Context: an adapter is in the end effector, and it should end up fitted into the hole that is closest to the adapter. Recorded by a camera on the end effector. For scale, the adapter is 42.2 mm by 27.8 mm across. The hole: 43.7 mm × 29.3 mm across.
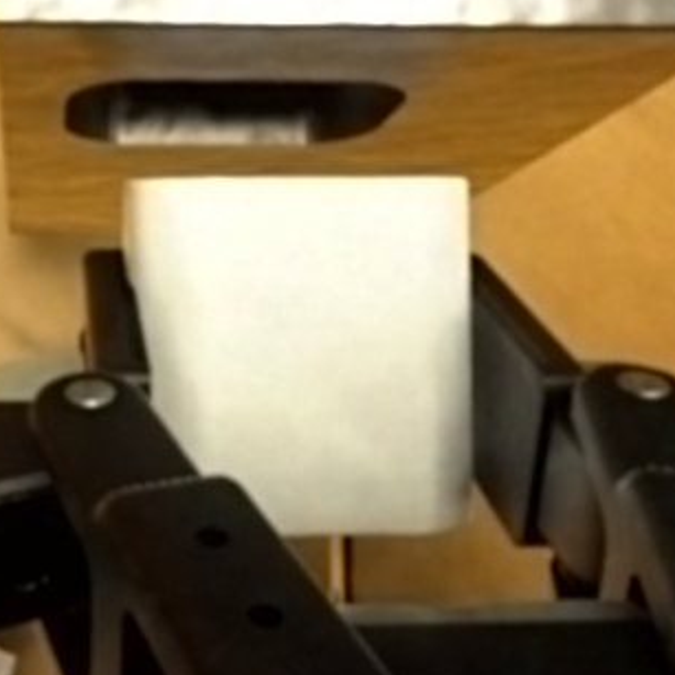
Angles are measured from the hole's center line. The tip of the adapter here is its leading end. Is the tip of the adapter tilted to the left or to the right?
The tip is tilted to the right.
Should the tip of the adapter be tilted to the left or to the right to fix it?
The tip should be tilted to the left.
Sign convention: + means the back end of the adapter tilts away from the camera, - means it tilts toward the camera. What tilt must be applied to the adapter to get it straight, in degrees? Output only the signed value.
-13
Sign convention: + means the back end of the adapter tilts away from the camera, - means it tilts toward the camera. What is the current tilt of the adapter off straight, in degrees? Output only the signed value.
+13
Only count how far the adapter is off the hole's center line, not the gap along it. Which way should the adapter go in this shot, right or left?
It should go left.
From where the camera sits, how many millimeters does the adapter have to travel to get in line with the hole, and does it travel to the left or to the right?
7.3 mm, to the left
